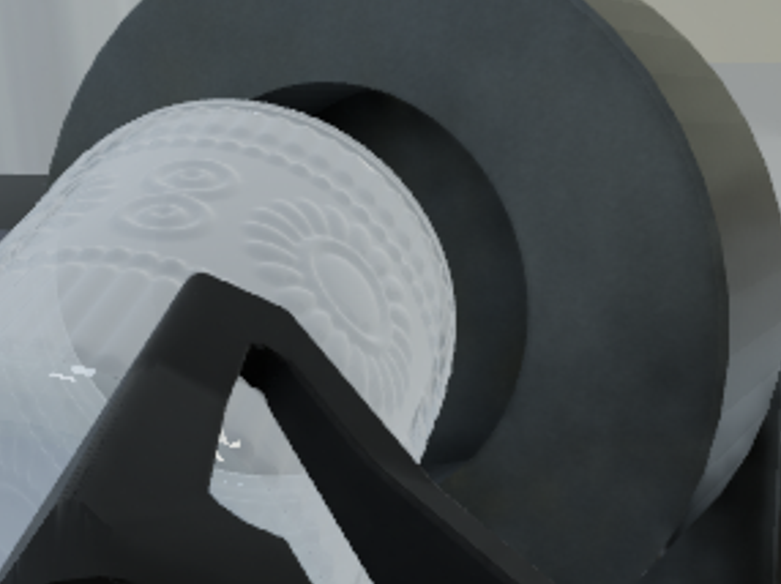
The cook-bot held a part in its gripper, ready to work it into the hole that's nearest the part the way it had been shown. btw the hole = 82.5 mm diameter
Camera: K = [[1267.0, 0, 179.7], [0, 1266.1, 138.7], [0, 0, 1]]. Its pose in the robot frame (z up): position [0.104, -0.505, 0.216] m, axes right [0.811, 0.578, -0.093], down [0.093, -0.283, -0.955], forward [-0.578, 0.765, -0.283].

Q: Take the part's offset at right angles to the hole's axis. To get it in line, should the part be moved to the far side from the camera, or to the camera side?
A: To the camera side, 5.8 mm.

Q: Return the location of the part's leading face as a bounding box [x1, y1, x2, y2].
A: [46, 97, 455, 484]

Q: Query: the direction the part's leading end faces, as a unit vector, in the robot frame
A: [-0.32, 0.95, 0.00]

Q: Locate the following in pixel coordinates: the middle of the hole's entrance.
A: (322, 293)

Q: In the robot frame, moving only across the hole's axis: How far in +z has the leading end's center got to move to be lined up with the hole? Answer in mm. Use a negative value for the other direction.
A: 0.0

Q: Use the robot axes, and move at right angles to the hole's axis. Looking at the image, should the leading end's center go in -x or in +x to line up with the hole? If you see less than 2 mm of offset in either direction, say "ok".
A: +x

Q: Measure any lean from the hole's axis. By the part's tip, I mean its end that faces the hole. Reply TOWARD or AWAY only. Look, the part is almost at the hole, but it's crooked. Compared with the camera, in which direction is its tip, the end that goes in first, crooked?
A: AWAY

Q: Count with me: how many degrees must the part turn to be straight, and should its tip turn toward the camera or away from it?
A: 13 degrees, toward the camera.

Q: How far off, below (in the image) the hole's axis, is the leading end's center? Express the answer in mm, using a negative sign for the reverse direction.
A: -2.2

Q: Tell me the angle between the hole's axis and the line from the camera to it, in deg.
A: 30°

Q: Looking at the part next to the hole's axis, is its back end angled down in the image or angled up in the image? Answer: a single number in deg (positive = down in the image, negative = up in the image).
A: 20

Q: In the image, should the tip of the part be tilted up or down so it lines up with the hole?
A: down

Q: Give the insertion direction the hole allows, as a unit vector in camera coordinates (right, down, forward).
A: [0.58, -0.02, 0.81]

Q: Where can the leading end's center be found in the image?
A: (240, 300)

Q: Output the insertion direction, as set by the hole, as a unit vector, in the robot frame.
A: [0.00, 0.96, -0.27]

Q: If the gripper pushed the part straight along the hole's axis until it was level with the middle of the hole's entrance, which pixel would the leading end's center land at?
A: (294, 288)

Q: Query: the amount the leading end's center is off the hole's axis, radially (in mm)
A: 6.2 mm
